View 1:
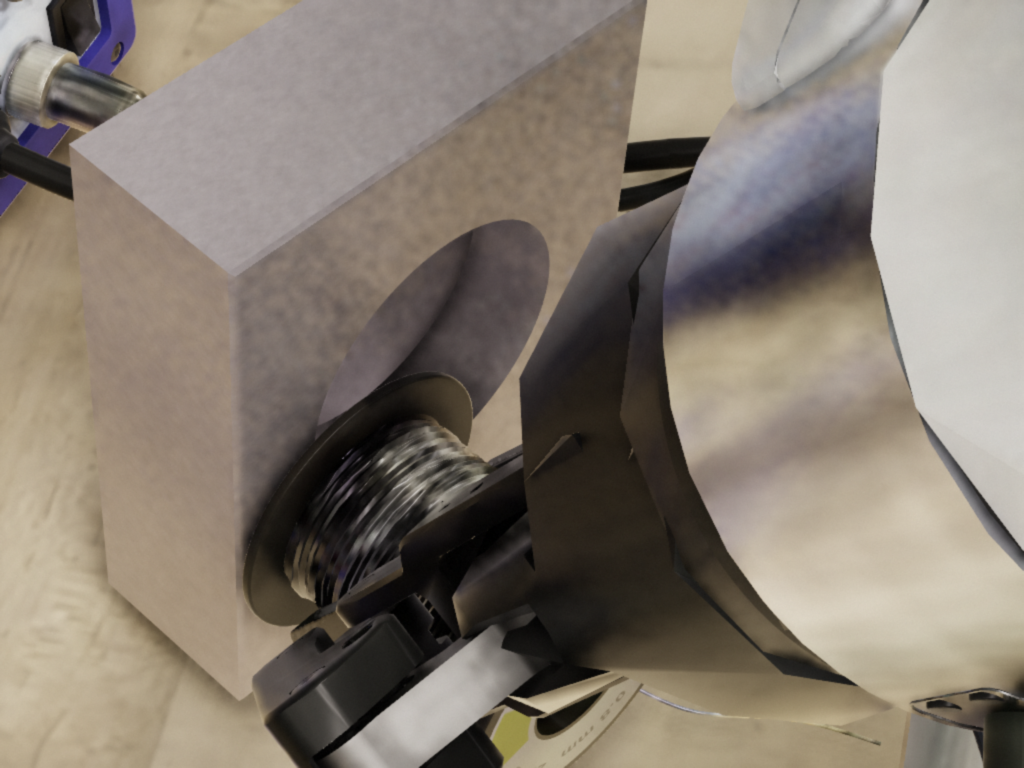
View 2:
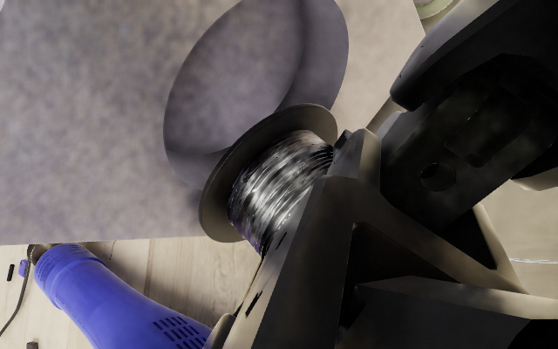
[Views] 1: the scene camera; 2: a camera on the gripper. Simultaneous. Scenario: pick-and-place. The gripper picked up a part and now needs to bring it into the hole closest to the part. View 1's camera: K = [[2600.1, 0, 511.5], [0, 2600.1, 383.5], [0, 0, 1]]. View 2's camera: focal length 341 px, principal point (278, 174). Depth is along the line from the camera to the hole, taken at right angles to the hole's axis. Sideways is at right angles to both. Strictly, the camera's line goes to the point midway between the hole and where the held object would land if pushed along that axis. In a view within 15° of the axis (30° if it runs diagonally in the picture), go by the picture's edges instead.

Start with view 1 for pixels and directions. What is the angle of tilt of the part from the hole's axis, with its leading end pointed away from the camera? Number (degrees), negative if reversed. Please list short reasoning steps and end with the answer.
If it were straight, the part would be seen about 65° from end-on
It's seen about 64° from end-on
Its rear end leans 65 - 64 = 1° towards the camera, so its leading end points away from the camera
Answer: +1
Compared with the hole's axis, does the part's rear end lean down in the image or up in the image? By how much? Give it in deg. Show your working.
Leading end at (356, 497)
50 mm back along its center line: (558, 667)
If it were straight, that would be at (560, 666)
The difference has a component of 1.2 px down in the image
At about 5.87 px/mm, that's 1.2 / 5.87 = 0.2 mm
Its rear end leans asin(0.2 / 50) = 0° that way
Answer: 0°
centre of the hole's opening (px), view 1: (435, 359)
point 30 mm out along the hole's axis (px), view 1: (558, 456)
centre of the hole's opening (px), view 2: (268, 105)
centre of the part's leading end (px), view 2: (272, 177)
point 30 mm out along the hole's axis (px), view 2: (352, 175)
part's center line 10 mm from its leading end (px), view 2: (292, 197)
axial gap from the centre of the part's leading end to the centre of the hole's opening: 1.3 mm
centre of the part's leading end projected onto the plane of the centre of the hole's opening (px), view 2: (270, 175)
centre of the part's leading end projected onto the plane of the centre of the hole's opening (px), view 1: (351, 493)
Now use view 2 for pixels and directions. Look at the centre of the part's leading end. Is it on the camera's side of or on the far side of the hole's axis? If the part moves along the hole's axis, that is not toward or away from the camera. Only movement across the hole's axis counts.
far side
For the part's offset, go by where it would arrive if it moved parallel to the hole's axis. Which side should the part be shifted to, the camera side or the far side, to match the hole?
The camera side, 25.1 mm.
